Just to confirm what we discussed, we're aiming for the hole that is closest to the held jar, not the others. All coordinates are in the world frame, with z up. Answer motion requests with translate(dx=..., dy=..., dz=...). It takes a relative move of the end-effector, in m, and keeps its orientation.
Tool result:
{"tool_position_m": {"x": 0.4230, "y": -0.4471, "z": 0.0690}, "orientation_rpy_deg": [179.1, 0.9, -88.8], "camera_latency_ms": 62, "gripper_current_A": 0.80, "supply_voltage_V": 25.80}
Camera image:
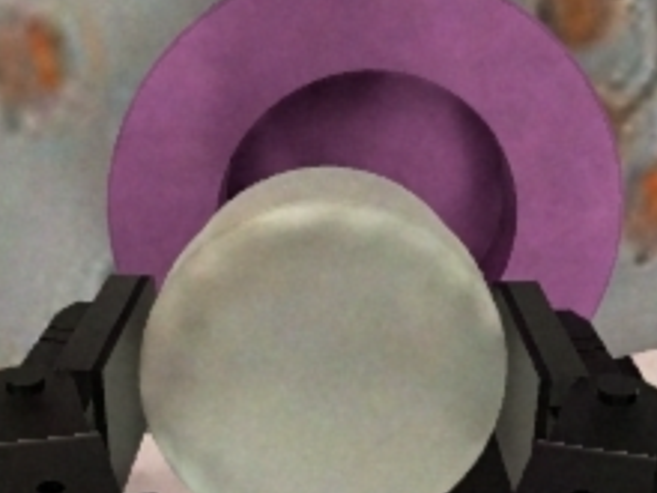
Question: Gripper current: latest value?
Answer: 0.80 A

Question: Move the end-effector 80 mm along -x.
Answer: translate(dx=-0.0800, dy=0.0000, dz=0.0000)
